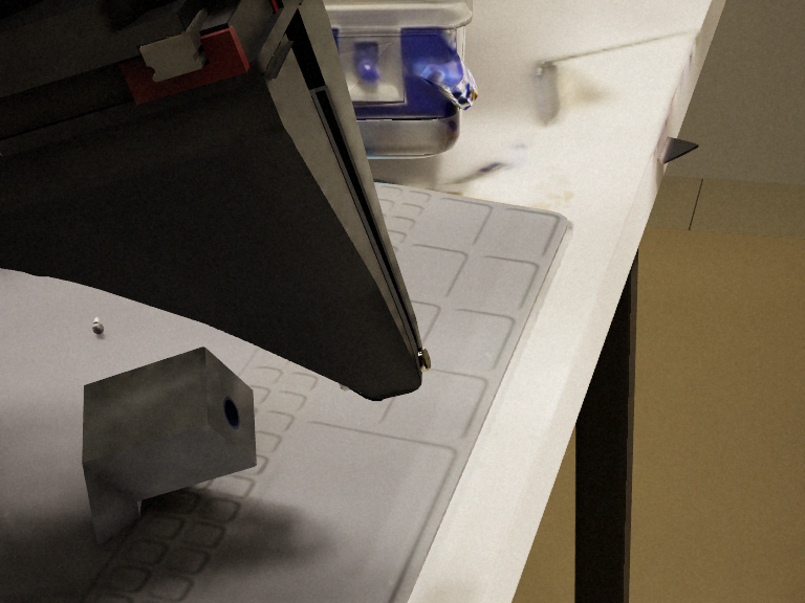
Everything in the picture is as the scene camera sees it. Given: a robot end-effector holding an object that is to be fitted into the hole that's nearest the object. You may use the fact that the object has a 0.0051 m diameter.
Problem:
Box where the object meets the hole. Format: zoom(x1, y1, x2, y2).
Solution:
zoom(160, 240, 460, 540)
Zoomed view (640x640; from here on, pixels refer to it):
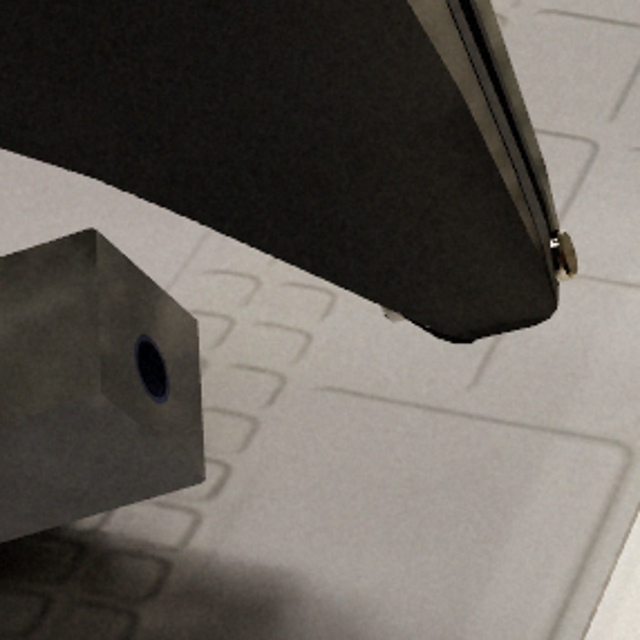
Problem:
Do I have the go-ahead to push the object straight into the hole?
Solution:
No. Tilt the object's rear end 3° toward the top of the picture, pivoting on its leading end. Then guide it straight in.
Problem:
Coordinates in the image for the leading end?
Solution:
(384, 298)
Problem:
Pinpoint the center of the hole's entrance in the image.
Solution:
(152, 369)
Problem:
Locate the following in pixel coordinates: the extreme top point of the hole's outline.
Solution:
(143, 340)
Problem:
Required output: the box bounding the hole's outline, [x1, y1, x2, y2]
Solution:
[137, 340, 166, 398]
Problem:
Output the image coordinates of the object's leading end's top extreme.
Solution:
(378, 274)
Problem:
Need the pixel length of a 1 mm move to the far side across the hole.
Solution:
4.0
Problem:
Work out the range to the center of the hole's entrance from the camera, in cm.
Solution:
33.2 cm
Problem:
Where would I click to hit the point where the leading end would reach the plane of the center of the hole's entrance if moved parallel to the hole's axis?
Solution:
(151, 370)
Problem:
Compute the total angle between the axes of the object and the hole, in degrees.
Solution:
4°
